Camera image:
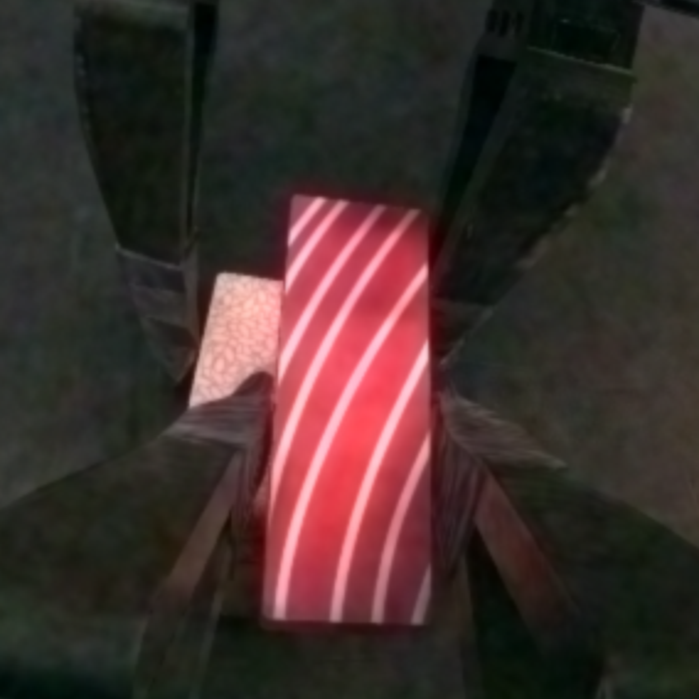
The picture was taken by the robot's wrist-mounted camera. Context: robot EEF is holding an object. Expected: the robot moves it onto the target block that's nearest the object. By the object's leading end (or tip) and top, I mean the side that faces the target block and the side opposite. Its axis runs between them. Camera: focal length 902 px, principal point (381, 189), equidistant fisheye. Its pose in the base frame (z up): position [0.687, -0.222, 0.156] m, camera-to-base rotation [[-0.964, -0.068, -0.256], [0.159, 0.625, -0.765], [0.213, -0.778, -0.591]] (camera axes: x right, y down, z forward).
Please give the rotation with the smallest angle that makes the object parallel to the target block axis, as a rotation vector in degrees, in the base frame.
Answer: [13, -5, 0]
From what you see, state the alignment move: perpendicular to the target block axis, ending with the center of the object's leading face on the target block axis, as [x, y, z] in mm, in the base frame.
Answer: [7.1, -13.0, 0.0]
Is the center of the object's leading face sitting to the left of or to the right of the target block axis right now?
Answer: Right
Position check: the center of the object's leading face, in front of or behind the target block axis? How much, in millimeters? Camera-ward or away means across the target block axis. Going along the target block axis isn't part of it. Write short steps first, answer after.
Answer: Leading end at (347, 413), target block at (287, 400)
Gap along the axis ≈ 13.2 mm
Pushed straight on, it lands at (333, 457)
Its miss has a component of 43.6 px toward the viewer
Scale that way ≈ 4.27 px/mm
Offset = 43.6 / 4.27 = 10.2 mm
=> In front, 10.2 mm
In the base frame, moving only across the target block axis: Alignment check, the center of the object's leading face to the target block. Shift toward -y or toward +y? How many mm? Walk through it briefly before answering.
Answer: Move to the right ≈ -10.8 mm, along [-0.95, 0.31, 0.00]
Move away from the viewer ≈ 10.2 mm, along [-0.31, -0.95, 0.00]
y: -10.8 × 0.31 + 10.2 × -0.95 = -13.0 mm
=> -y, 13.0 mm
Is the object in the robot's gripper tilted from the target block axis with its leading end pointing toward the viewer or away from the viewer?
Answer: Away
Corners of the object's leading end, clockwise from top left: (287, 225), (416, 238), (422, 637), (259, 630)
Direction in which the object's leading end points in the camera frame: [-0.16, 0.62, 0.77]
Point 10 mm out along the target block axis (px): (295, 365)
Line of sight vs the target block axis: 39°
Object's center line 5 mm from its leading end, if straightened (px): (353, 395)
